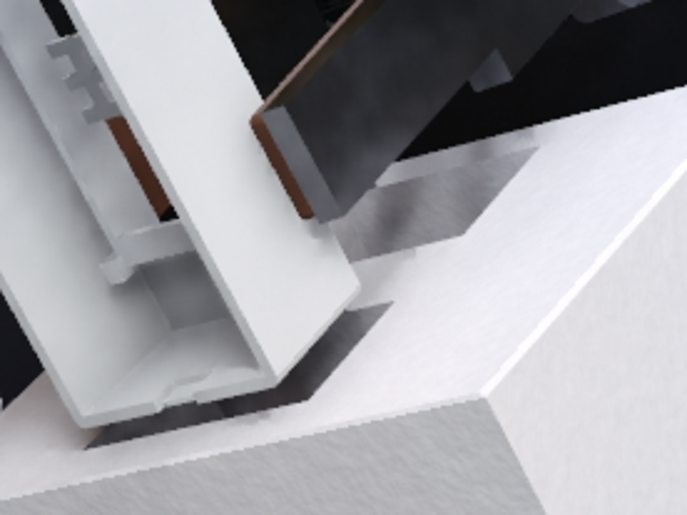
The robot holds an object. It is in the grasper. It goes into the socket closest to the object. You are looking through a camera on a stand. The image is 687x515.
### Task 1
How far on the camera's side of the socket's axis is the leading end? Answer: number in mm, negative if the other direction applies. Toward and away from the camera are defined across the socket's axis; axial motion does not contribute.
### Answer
4
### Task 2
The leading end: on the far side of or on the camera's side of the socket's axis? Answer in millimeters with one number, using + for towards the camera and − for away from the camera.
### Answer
4
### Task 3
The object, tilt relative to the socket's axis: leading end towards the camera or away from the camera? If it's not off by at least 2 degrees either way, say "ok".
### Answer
ok
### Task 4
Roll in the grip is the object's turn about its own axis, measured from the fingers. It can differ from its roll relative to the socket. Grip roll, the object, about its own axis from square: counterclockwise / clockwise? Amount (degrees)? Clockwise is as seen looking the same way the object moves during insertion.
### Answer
clockwise, 9 degrees
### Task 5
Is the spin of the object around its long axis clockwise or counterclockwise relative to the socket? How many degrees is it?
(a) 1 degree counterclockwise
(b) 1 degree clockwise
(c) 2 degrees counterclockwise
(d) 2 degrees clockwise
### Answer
d
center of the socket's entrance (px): x=241, y=375
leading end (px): x=225, y=362
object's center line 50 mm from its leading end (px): x=40, y=23
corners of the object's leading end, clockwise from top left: x=79, y=429, x=173, y=341, x=373, y=294, x=281, y=385
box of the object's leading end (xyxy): [79, 294, 373, 429]
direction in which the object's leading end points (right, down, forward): [0.45, 0.83, 0.31]
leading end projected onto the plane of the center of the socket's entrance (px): x=239, y=388
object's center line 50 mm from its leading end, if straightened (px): x=42, y=23
